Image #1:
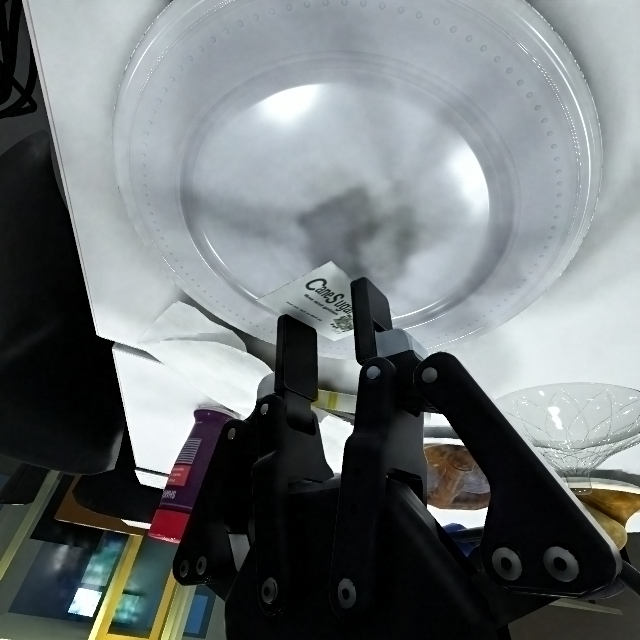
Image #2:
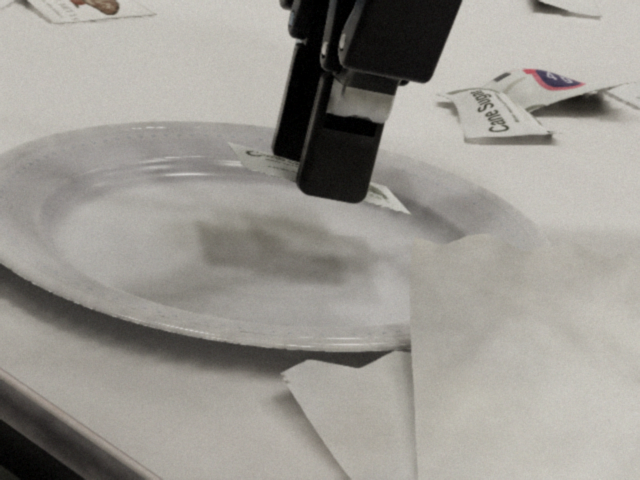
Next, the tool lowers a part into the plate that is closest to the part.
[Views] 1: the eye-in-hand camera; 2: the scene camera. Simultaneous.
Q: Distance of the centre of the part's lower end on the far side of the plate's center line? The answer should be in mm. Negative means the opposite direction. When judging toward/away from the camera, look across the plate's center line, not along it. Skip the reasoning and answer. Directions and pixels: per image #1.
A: 16.3

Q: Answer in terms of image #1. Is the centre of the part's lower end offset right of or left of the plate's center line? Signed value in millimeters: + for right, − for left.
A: 2.2

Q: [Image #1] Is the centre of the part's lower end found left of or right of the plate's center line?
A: Right

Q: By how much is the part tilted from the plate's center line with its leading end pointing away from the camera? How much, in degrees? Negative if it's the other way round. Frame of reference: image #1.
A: -5

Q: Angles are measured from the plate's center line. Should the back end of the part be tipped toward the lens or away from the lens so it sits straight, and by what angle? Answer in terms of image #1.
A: Toward the lens, 5°
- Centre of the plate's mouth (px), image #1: [336, 251]
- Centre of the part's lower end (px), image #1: [331, 307]
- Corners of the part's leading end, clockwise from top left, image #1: [256, 299], [328, 258], [397, 314], [333, 341]
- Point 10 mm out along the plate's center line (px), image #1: [333, 267]
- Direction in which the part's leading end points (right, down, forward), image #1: [-0.09, -0.86, 0.50]
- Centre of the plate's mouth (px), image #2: [262, 221]
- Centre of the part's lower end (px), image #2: [317, 179]
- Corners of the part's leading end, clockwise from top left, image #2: [222, 141], [385, 187], [414, 217], [244, 169]
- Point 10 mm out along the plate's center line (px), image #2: [266, 191]
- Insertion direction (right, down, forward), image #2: [-0.13, 0.92, 0.36]
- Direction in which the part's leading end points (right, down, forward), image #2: [-0.31, 0.93, 0.19]
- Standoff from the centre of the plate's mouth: 18.7 mm
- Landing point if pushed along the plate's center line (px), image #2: [309, 234]
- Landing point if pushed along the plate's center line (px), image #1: [336, 277]
